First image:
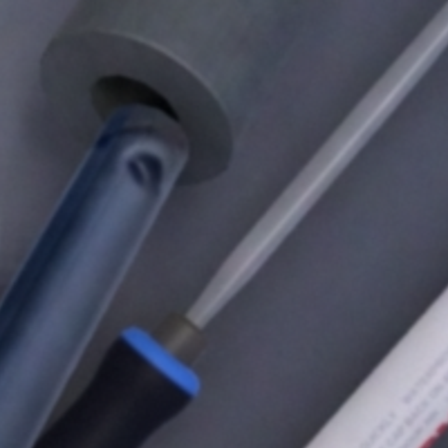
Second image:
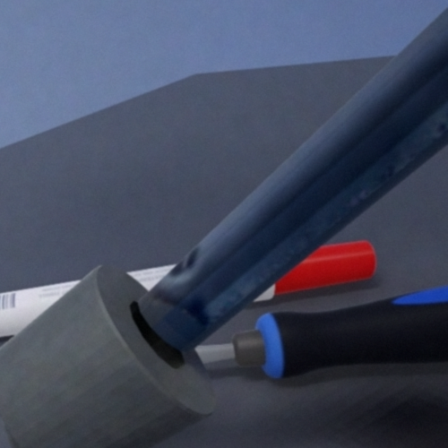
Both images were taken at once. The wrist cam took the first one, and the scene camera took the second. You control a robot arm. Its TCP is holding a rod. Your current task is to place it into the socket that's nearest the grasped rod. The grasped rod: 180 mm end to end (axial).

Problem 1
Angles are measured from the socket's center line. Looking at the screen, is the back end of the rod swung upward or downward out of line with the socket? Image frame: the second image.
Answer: upward

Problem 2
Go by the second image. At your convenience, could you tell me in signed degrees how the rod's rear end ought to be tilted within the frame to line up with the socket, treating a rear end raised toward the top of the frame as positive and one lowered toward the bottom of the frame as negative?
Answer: -6°

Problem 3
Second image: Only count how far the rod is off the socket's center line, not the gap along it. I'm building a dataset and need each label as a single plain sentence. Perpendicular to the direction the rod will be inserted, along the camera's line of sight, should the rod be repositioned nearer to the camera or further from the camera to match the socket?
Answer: It should be repositioned nearer to the camera.

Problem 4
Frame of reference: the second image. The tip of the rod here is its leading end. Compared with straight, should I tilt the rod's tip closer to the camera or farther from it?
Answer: Closer to the camera.

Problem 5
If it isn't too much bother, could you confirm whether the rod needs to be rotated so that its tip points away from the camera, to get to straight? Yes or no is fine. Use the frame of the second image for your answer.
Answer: No

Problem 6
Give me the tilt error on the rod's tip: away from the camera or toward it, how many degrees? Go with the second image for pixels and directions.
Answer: Away from the camera, 4°

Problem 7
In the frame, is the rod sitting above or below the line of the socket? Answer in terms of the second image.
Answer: Above

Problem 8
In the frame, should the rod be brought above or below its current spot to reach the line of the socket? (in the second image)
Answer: Below

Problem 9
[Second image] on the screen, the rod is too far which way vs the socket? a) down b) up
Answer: b
